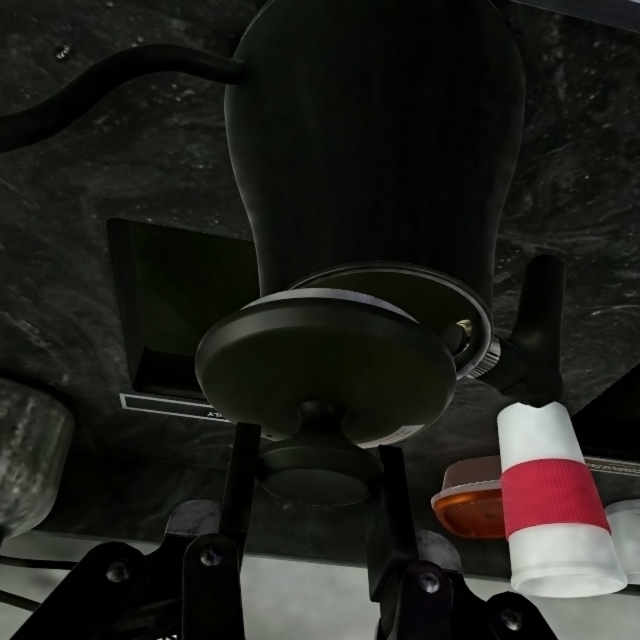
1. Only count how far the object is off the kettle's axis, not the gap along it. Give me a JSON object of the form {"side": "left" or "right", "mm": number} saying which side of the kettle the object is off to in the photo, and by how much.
{"side": "left", "mm": 16.6}

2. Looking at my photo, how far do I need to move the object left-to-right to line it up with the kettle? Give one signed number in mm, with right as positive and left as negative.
+16.6 mm

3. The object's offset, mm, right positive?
-16.6 mm

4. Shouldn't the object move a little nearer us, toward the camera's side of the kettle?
No
